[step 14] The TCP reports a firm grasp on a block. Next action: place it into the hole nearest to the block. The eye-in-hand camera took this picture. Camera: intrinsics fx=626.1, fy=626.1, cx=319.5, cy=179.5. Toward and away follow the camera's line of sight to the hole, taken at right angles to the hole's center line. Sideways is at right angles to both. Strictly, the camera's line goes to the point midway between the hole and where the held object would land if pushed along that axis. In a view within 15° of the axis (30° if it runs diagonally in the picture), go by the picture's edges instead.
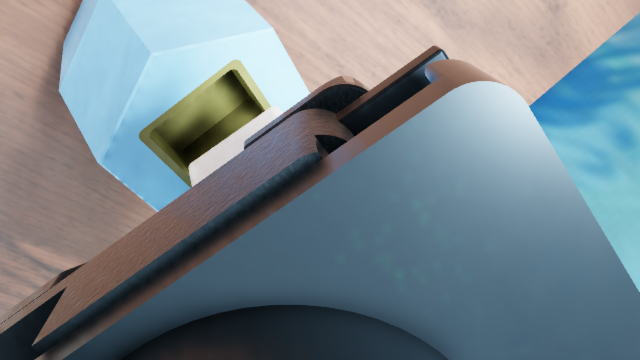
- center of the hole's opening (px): (216, 130)
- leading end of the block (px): (260, 166)
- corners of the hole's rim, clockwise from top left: (146, 134), (234, 66), (276, 127), (200, 187)
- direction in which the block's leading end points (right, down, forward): [-0.27, -0.61, 0.74]
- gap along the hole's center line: 20.1 mm
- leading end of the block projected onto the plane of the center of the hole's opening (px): (229, 126)
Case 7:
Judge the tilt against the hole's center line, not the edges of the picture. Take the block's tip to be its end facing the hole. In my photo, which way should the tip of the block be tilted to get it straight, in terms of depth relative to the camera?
Toward the camera
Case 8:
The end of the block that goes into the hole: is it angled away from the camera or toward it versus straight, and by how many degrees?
Away from the camera, 13°
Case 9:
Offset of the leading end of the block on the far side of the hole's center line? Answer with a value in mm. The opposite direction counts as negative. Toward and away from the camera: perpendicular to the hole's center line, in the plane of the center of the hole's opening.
+2.1
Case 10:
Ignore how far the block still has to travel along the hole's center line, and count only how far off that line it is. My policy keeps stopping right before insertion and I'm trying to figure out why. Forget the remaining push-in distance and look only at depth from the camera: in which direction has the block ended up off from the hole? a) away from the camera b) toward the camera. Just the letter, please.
a
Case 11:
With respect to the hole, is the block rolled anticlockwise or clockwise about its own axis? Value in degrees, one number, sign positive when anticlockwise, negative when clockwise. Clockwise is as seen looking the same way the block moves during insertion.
+6
